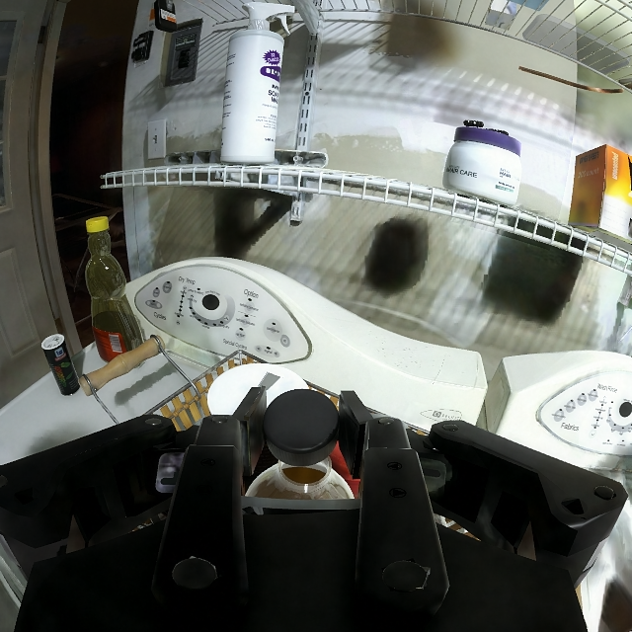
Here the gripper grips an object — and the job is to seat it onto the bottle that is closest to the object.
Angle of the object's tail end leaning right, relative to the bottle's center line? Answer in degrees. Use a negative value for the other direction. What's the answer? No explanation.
-3

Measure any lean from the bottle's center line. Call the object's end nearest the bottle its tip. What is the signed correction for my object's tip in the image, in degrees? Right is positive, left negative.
-3°

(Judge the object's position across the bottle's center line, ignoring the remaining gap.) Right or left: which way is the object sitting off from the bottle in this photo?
left

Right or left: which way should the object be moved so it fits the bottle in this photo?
right

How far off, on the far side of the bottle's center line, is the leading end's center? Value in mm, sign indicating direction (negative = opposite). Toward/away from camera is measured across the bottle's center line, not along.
-5

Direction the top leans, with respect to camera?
Toward the camera.

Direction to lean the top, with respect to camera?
Away from the camera.

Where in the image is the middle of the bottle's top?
[304, 463]

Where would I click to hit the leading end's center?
[302, 434]

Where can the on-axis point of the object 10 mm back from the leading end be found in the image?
[301, 422]

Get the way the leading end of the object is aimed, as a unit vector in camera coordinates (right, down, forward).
[-0.03, 0.77, 0.64]

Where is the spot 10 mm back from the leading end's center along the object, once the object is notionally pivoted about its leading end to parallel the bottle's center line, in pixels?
[303, 418]

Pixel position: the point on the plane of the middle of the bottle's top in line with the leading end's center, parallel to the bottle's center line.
[297, 470]

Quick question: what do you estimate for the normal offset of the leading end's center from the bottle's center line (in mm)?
5
